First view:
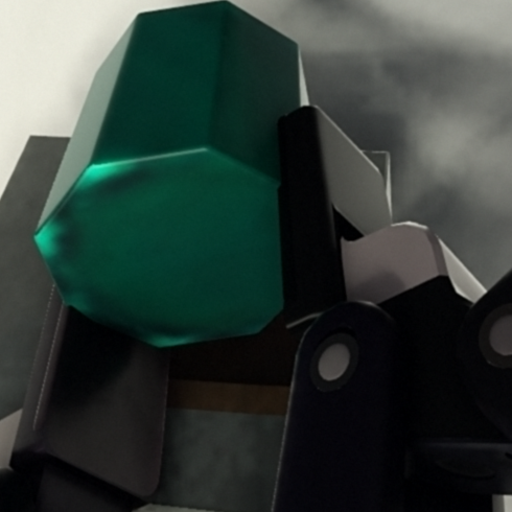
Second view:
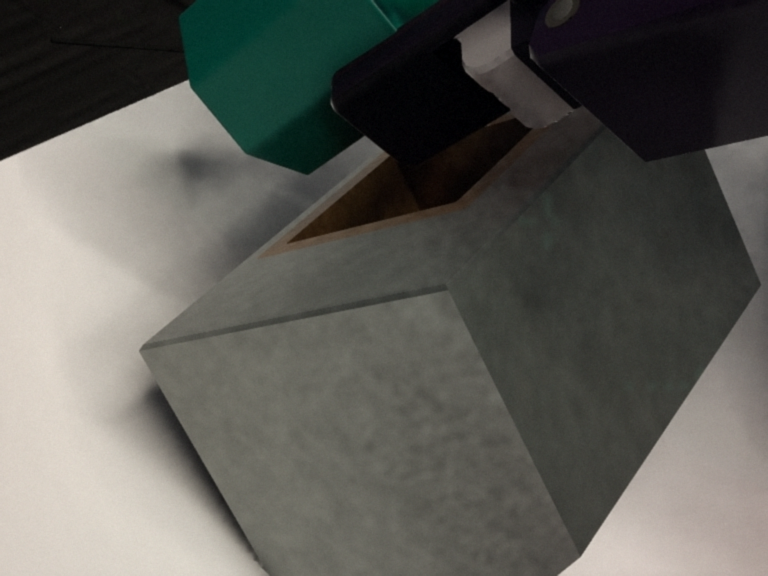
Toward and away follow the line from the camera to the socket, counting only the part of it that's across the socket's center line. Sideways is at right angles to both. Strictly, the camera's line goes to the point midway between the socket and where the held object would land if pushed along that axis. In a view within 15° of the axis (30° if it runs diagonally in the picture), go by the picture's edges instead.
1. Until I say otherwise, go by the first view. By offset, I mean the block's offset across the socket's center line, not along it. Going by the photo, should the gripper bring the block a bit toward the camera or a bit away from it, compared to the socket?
A bit away from the camera, 1.7 mm.
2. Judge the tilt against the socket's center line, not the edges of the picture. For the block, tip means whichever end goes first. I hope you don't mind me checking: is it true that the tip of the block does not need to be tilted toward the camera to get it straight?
Yes
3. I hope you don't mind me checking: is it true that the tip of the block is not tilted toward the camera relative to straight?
No
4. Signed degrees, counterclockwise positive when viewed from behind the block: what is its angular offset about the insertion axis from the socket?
+10.8
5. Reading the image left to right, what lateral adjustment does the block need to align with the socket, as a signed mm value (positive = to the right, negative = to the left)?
+1.0 mm
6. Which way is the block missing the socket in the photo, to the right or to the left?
It's missing it to the left.
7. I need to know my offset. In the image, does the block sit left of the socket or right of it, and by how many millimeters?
Left of it, 1.0 mm
